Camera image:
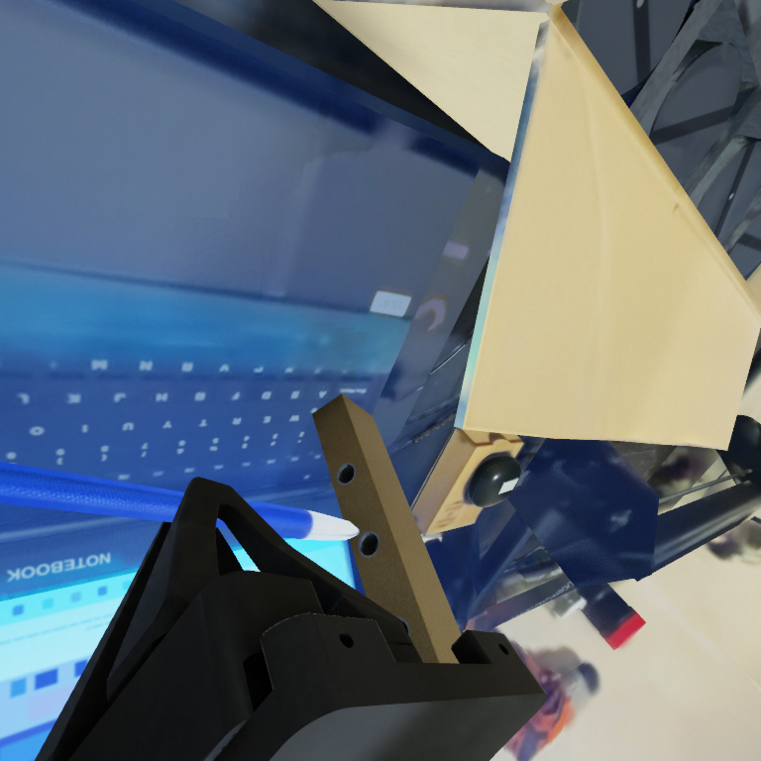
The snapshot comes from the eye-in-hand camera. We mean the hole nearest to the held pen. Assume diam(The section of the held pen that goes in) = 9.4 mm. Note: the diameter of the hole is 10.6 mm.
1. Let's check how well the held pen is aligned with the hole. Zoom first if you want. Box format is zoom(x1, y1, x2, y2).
zoom(290, 490, 400, 600)
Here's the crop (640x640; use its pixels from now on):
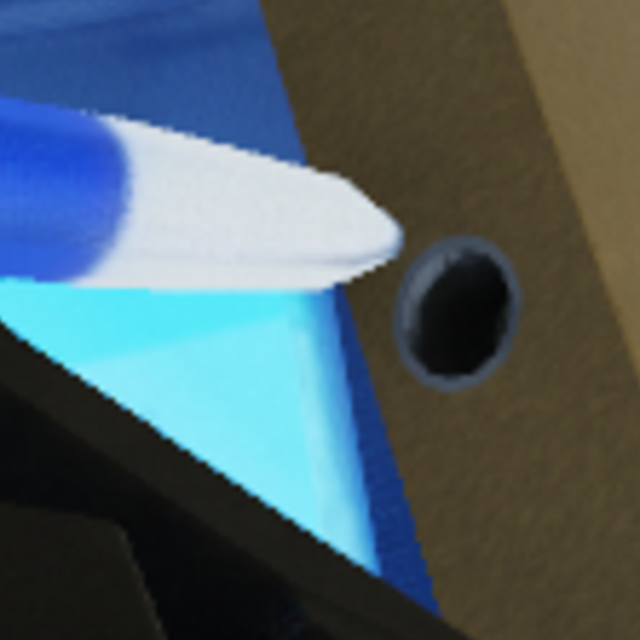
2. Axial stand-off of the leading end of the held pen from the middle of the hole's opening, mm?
16 mm
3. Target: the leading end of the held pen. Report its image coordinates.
(388, 240)
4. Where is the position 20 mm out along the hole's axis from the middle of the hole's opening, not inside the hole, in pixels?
(325, 268)
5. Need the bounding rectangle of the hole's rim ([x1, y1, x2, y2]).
[403, 247, 510, 378]
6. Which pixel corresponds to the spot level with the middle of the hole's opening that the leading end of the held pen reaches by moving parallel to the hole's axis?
(490, 277)
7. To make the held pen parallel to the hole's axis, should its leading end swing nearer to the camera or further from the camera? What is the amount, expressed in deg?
Further, 4°
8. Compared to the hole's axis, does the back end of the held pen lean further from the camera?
Yes
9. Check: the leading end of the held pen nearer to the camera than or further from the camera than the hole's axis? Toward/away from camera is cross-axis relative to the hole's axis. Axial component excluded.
Nearer
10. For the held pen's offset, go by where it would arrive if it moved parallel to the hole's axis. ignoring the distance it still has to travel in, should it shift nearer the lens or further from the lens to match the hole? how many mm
further from the lens, 2 mm
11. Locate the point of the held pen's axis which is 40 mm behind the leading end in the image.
(21, 189)
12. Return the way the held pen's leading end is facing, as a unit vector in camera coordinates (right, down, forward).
[0.59, 0.33, 0.74]
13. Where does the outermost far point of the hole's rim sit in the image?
(407, 294)
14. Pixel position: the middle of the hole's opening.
(456, 312)
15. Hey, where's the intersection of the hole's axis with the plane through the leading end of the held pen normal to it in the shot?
(353, 277)
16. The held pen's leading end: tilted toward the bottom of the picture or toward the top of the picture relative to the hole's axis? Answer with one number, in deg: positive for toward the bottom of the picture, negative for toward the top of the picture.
-7
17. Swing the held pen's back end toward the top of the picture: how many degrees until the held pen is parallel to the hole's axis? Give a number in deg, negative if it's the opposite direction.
7
